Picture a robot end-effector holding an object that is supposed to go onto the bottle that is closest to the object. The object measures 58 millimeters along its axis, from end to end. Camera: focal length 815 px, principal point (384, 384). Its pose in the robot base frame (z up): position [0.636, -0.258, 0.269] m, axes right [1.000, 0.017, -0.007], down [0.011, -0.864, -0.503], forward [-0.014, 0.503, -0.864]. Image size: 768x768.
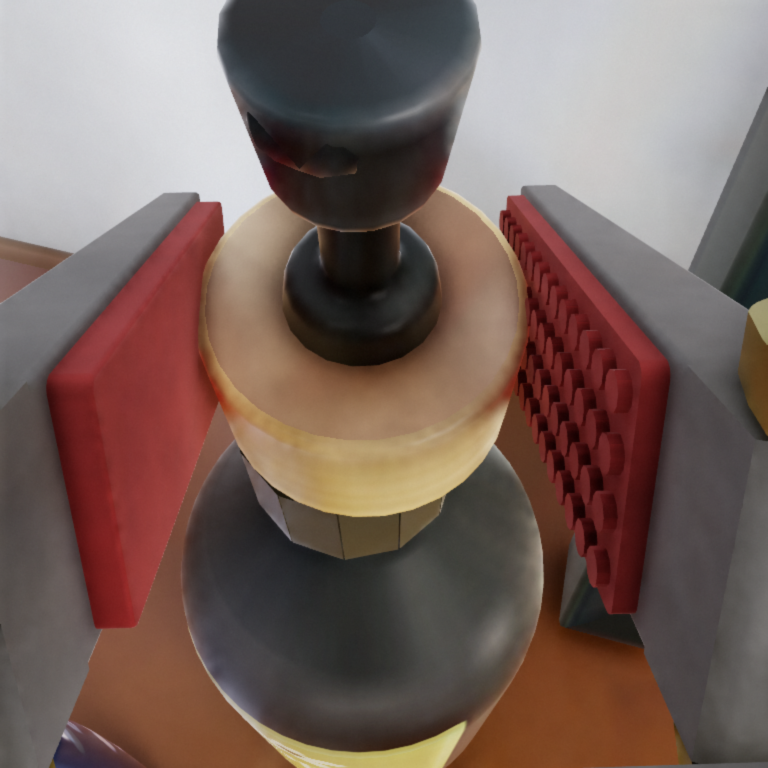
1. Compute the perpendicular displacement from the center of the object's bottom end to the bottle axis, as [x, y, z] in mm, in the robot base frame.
[-2.7, -0.6, 0.0]
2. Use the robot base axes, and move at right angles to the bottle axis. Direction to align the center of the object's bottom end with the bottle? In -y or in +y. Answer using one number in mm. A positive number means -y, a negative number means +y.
0.6
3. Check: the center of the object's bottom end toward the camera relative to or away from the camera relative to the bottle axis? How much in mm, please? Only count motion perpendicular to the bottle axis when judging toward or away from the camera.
0.4 mm away
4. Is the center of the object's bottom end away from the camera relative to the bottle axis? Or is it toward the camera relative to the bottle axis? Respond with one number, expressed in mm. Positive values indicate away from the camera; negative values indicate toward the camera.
0.4
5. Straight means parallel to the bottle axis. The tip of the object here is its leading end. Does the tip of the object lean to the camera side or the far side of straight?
It leans to the far side, by 4°.
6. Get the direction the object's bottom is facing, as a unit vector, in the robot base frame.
[0.00, 0.06, -1.00]
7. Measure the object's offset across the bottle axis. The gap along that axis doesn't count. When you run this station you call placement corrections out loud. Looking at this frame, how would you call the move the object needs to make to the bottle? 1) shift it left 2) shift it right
1
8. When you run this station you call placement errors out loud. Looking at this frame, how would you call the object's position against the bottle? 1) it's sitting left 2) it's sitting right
2
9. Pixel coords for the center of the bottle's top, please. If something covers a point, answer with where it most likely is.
(347, 405)
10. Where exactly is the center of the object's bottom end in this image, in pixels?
(366, 385)
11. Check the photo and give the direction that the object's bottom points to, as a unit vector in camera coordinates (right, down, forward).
[0.00, 0.45, 0.89]
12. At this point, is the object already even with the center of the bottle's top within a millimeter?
No
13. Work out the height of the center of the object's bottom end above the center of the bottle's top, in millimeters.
4.5
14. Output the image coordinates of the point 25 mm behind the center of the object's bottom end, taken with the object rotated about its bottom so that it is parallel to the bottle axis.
(360, 269)
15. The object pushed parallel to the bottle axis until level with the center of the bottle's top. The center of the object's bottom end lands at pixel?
(367, 401)
